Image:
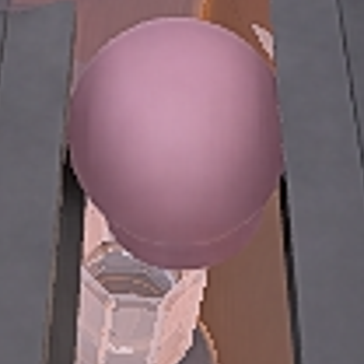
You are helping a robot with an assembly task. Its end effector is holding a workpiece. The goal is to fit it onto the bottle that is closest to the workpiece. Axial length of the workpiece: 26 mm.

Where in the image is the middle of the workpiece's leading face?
(183,202)
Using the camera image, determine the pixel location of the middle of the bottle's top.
(137,239)
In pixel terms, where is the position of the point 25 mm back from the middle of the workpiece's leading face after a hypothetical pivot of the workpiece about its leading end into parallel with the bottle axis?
(210,74)
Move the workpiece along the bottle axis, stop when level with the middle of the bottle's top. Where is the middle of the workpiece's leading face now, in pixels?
(175,241)
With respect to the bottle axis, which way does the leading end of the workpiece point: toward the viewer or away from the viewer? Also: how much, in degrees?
Toward, 4 degrees
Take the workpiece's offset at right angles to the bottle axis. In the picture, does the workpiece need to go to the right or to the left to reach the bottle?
It needs to go to the left.
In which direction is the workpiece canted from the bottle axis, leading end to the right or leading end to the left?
Right
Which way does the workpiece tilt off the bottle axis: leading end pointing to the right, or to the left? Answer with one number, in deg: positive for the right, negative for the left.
10
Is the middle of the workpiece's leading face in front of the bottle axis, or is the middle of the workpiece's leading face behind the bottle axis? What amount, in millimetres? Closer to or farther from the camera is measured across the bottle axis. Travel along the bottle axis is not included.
Behind, 0.9 mm
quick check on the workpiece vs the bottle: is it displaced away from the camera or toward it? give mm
away from the camera, 0.9 mm
